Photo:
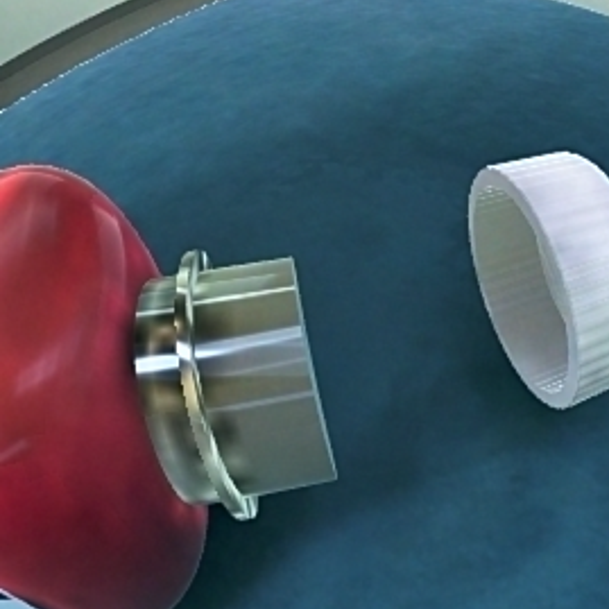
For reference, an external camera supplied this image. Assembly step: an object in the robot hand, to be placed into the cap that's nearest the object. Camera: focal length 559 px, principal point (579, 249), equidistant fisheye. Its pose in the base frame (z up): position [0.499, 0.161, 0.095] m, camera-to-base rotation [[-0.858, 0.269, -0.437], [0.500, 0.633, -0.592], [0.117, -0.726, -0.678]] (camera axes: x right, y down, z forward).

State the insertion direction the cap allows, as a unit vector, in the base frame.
[-1.00, 0.00, 0.00]

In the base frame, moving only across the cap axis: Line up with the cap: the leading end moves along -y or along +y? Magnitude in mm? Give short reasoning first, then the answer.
Move down in the image ≈ -1.6 mm, along [0.00, 0.78, -0.62]
Move farther from the camera ≈ -1.3 mm, along [0.00, -0.62, -0.78]
y: -1.6 × 0.78 + -1.3 × -0.62 = -0.4 mm
Answer: -y, 0.4 mm

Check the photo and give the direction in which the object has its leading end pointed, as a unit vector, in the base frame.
[-0.99, 0.07, -0.11]

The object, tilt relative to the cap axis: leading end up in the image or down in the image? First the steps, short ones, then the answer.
Leading end at (311, 368)
50 mm back along its center line: (20, 414)
If it were straight, that would be at (38, 453)
The difference has a component of 41.5 px up in the image
At about 6.68 px/mm, that's 41.5 / 6.68 = 6.2 mm
Its tail end leans asin(6.2 / 50) = 7° that way, so its leading end points down in the image
Answer: down

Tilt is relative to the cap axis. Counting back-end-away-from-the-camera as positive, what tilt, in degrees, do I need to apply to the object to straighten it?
3 degrees

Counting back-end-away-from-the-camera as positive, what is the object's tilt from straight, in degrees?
-3 degrees

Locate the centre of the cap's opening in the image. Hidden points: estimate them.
(514, 291)

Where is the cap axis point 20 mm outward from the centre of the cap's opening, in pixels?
(393, 331)

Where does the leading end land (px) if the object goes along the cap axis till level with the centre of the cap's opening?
(515, 301)

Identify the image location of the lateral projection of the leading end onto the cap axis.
(307, 358)
